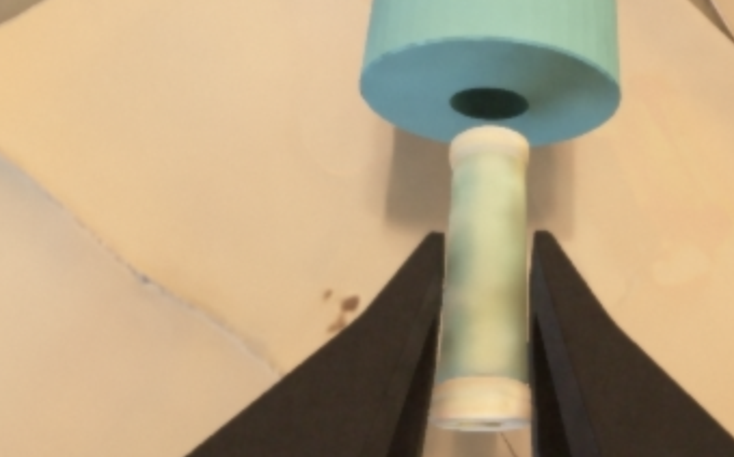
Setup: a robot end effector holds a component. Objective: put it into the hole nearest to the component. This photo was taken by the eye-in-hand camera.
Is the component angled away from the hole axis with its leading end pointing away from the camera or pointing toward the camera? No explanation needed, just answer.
Away
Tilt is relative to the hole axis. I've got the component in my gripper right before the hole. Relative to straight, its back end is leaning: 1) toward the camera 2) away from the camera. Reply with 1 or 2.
1
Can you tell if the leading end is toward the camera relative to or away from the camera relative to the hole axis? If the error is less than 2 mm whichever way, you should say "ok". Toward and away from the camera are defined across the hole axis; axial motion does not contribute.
ok
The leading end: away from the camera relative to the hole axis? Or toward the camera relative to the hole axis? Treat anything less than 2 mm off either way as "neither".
neither
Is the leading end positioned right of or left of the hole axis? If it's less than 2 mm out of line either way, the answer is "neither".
neither
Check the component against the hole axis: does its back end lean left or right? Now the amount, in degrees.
Right, 1°
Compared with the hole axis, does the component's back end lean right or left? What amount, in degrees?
Right, 1°
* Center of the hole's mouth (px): (489, 104)
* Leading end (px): (489, 144)
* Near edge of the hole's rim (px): (490, 87)
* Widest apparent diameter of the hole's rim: 79 px
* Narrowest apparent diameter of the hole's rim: 32 px
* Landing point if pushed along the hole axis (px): (491, 104)
